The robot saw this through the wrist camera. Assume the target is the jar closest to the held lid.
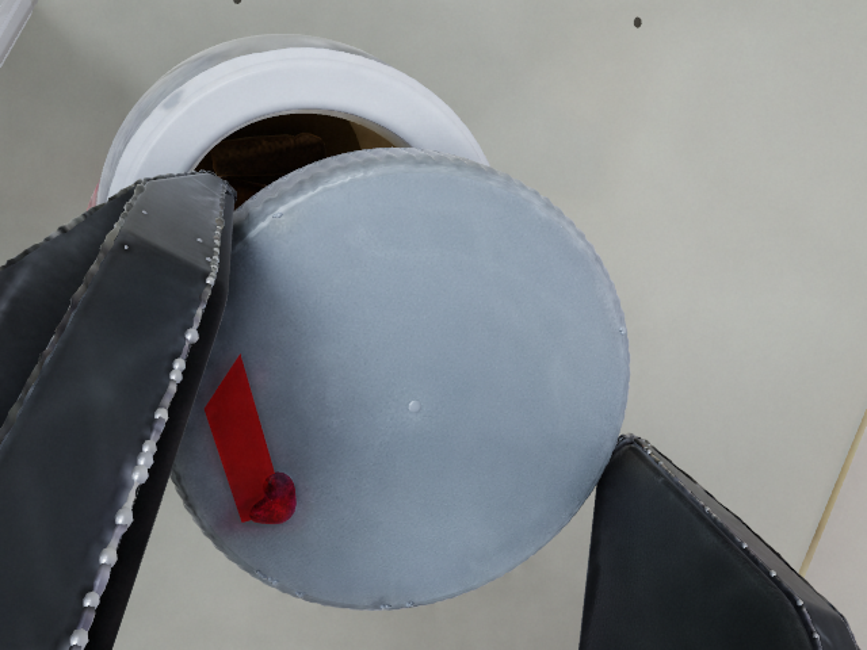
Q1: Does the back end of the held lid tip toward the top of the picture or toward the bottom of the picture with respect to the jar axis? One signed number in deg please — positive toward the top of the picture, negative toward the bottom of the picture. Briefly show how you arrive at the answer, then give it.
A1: Leading end at (394, 376)
10 mm back along its center line: (416, 408)
If it were straight, that would be at (416, 407)
The difference has a component of 0.7 px toward the bottom of the picture
At about 9.22 px/mm, that's 0.7 / 9.22 = 0.1 mm
Its back end leans asin(0.1 / 10) = 1° that way, so its leading end points toward the top of the picture
Final answer: -1

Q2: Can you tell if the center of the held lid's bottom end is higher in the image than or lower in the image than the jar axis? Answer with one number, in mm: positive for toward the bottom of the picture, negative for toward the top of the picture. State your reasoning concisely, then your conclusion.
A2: Leading end at (394, 376), jar at (318, 261)
Gap along the axis ≈ 4.4 mm
Pushed straight on, it lands at (386, 364)
Its miss has a component of 107.7 px toward the bottom of the picture
Scale that way ≈ 8.43 px/mm
Offset = 107.7 / 8.43 = 12.8 mm
Final answer: +12.8

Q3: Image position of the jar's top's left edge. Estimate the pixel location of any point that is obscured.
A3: (107, 271)

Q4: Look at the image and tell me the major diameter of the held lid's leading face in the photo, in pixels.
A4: 452 px

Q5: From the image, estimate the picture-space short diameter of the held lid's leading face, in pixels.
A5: 415 px

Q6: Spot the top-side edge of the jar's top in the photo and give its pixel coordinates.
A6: (310, 52)

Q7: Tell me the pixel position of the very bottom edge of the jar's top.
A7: (325, 444)

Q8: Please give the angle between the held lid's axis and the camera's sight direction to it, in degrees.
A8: 23 degrees

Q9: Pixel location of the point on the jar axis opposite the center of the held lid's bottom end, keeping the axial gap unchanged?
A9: (323, 268)
